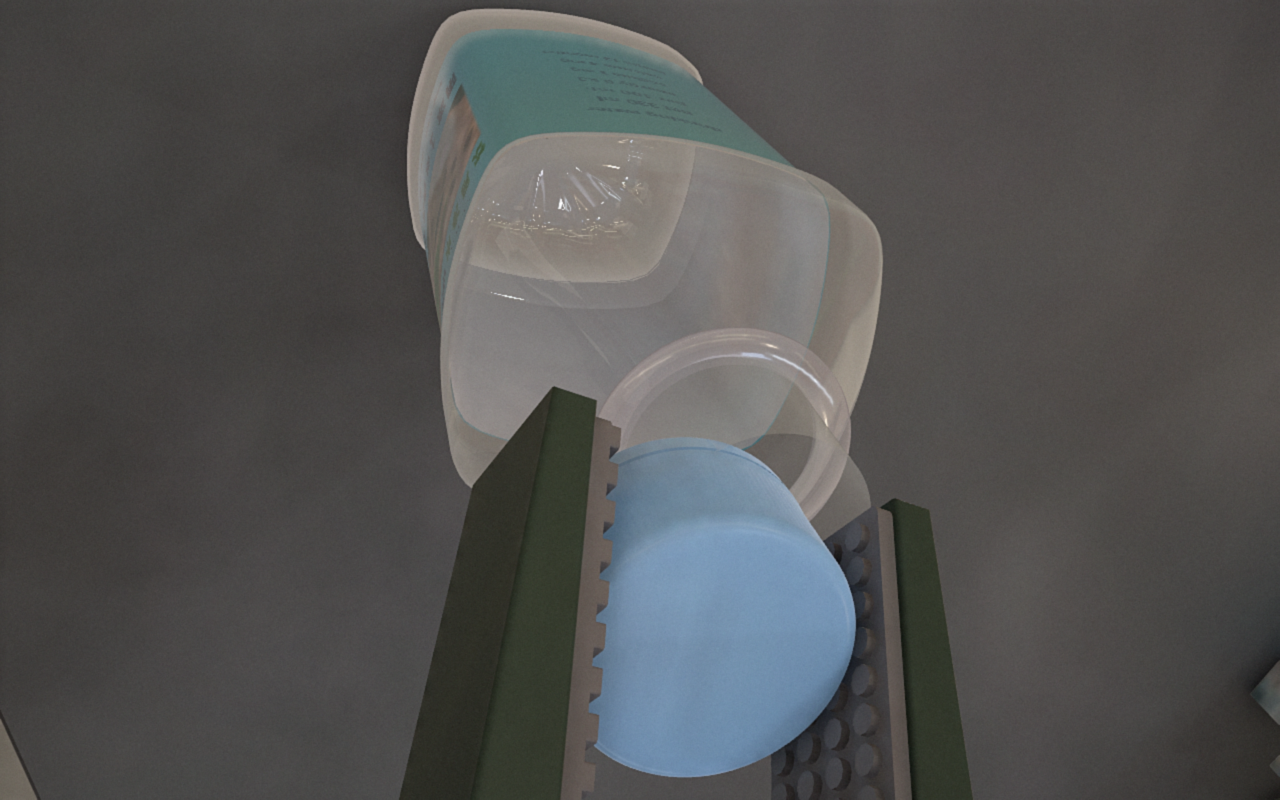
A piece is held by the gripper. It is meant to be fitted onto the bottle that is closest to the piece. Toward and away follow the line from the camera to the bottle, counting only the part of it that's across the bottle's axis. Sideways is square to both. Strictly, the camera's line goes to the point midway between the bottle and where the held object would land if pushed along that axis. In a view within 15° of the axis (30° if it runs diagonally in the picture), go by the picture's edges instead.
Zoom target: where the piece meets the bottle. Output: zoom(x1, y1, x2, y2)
zoom(190, 40, 950, 800)
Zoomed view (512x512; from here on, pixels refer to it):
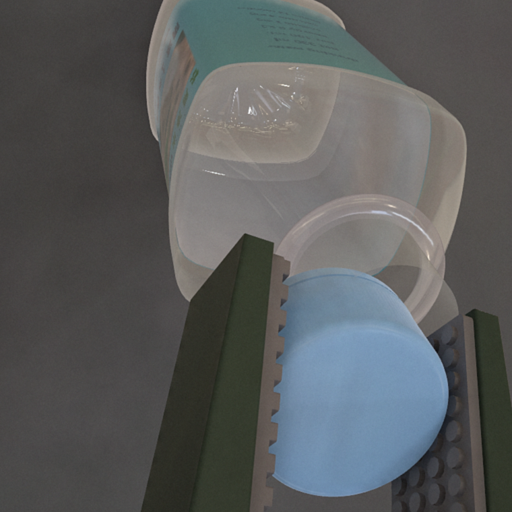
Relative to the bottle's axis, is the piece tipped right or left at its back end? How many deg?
right, 2°
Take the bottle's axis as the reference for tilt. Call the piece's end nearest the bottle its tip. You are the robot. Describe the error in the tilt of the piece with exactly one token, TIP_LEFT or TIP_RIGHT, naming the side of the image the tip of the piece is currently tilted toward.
TIP_LEFT
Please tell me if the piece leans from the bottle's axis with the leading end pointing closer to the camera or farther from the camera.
farther
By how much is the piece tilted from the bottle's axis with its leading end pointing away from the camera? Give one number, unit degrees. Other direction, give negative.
4
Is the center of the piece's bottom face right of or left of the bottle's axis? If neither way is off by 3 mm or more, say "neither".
left
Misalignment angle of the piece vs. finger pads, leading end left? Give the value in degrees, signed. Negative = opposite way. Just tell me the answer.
0
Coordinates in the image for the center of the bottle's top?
(359, 280)
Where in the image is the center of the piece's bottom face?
(322, 352)
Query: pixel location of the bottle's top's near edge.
(325, 206)
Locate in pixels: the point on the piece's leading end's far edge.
(356, 419)
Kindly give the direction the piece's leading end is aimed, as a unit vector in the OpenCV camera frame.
[-0.22, -0.38, 0.90]
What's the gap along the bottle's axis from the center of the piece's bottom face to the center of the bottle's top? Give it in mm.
15 mm
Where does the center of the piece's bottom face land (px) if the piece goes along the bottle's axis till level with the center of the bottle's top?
(303, 306)
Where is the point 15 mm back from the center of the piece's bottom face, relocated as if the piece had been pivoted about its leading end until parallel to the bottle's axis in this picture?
(345, 408)
